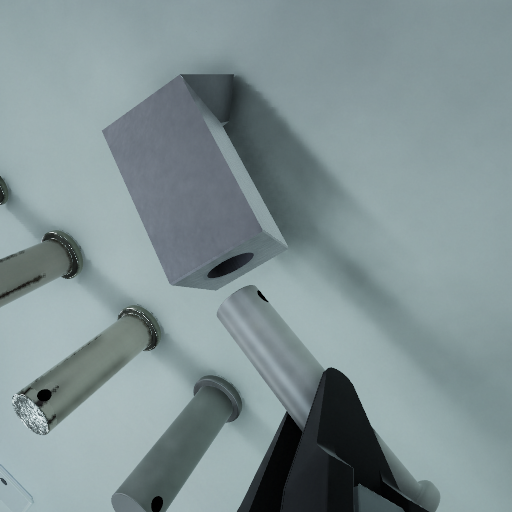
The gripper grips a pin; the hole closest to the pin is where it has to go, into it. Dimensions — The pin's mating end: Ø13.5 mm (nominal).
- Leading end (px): (236, 301)
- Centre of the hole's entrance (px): (230, 265)
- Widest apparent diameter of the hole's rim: 51 px
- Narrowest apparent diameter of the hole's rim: 13 px
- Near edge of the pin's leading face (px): (231, 293)
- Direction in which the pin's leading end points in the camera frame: [-0.60, -0.70, 0.39]
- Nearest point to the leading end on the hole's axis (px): (245, 294)
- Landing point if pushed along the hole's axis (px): (222, 272)
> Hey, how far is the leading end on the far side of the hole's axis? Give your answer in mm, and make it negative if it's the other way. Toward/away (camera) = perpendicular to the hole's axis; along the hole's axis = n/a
2.5
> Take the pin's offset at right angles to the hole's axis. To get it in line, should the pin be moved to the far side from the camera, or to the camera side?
To the camera side, 2.5 mm.
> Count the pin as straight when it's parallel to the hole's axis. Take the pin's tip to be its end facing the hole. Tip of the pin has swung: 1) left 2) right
1
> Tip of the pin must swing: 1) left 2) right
2
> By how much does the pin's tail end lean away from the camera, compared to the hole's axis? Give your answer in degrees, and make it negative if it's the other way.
-10
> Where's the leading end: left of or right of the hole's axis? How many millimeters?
Left, 2.9 mm
